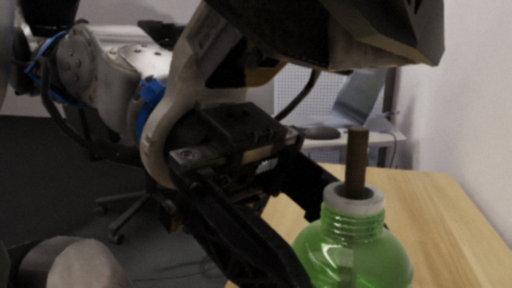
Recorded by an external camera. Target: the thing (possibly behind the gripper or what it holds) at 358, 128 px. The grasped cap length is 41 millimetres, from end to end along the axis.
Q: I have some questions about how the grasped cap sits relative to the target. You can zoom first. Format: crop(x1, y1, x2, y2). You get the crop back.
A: crop(310, 30, 460, 180)
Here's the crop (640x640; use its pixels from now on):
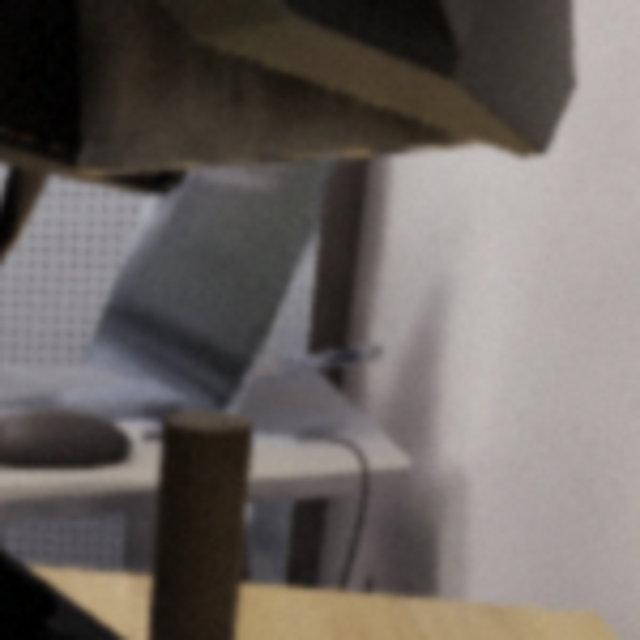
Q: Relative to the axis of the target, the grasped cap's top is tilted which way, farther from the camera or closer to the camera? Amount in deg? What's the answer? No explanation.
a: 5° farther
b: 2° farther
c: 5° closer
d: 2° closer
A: a
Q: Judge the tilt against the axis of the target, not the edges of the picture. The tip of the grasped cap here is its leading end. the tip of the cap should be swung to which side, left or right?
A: left
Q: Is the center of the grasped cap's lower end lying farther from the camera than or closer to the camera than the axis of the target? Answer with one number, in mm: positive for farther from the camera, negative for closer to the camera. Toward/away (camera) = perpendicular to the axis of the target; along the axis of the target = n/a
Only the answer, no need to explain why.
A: -3.0
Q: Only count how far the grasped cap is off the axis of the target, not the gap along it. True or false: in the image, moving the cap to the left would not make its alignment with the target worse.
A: True
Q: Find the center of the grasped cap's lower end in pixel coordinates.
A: (274, 161)
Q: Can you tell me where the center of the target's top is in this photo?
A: (207, 419)
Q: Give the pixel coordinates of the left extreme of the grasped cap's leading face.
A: (78, 175)
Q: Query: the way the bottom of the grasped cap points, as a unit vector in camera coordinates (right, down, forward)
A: [0.07, 0.98, 0.18]
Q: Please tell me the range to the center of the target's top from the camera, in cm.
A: 12.0 cm
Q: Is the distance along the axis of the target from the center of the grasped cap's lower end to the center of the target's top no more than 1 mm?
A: no
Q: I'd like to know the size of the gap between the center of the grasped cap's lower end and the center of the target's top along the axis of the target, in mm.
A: 20.4
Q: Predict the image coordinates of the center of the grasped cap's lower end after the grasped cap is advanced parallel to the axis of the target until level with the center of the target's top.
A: (250, 431)
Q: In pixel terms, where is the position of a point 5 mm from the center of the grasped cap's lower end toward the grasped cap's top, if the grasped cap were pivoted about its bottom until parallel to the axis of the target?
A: (280, 90)
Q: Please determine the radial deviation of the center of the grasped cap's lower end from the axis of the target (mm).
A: 4.4
